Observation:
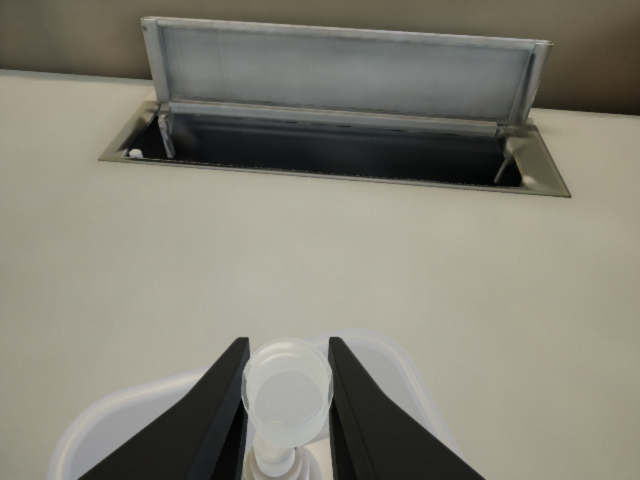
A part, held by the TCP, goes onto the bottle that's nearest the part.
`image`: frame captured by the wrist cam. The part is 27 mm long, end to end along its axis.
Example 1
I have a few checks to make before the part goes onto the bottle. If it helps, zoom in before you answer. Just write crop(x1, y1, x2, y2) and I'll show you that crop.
crop(190, 290, 380, 480)
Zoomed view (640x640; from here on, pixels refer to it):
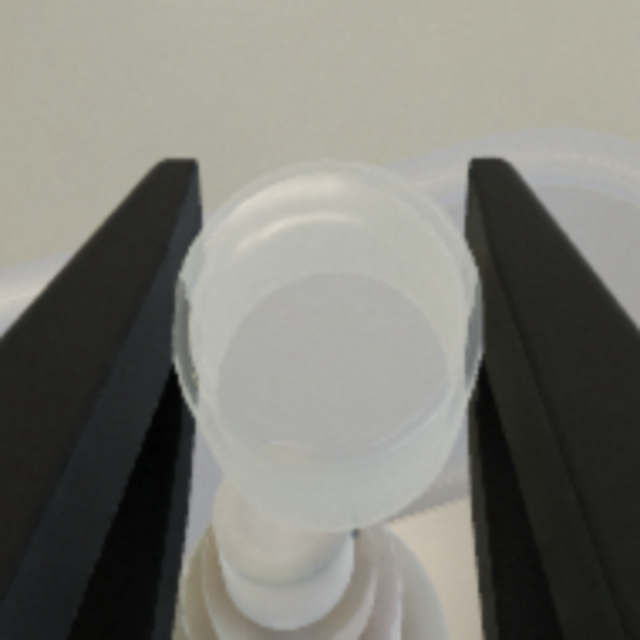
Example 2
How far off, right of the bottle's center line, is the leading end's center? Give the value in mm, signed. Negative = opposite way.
5.5
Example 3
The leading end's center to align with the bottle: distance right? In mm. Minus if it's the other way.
-5.5
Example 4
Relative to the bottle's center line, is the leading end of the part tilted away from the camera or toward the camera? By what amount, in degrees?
away, 13°
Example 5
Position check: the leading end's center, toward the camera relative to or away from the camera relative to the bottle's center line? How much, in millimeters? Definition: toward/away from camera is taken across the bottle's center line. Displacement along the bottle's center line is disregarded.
toward, 2.1 mm
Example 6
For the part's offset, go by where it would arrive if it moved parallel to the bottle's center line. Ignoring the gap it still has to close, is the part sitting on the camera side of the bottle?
Yes
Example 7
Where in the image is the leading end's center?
(334, 389)
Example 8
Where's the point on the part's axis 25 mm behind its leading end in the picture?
(329, 313)
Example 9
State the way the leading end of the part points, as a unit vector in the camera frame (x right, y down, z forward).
[-0.05, 0.53, 0.85]
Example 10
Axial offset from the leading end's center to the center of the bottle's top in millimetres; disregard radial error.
29.0 mm
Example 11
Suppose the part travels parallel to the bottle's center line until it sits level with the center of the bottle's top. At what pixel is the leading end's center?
(341, 521)
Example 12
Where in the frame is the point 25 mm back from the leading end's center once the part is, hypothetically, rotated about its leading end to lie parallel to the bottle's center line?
(325, 233)
